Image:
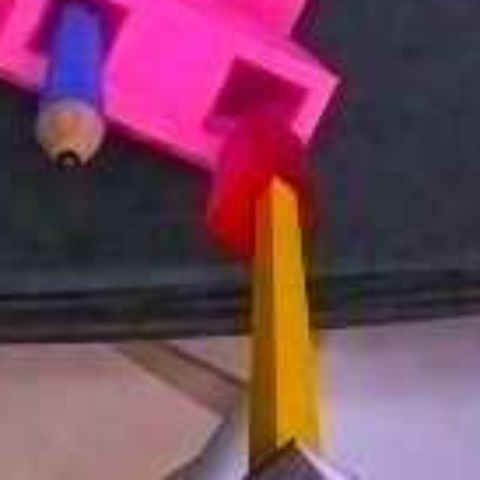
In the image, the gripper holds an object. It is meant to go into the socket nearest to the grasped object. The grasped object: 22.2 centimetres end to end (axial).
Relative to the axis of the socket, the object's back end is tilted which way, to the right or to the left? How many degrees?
Left, 10 degrees
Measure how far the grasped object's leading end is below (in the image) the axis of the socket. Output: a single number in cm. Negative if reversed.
0.51
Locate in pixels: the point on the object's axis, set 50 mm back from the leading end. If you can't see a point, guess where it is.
[259, 204]
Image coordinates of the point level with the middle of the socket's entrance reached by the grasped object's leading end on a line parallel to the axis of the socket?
[252, 130]
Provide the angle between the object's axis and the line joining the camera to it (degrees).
14 degrees
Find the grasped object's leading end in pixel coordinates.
[261, 144]
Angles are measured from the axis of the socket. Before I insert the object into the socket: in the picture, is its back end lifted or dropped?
Lifted
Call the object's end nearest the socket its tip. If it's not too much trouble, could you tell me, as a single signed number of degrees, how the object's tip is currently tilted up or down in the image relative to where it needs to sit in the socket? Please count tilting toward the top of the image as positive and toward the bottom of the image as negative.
-2°
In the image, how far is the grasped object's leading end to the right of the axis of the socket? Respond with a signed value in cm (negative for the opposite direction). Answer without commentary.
-0.03
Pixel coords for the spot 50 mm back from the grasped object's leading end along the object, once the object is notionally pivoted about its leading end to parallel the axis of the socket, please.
[304, 212]
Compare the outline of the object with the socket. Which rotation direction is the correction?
Counterclockwise
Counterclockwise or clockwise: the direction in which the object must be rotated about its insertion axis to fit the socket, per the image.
counterclockwise
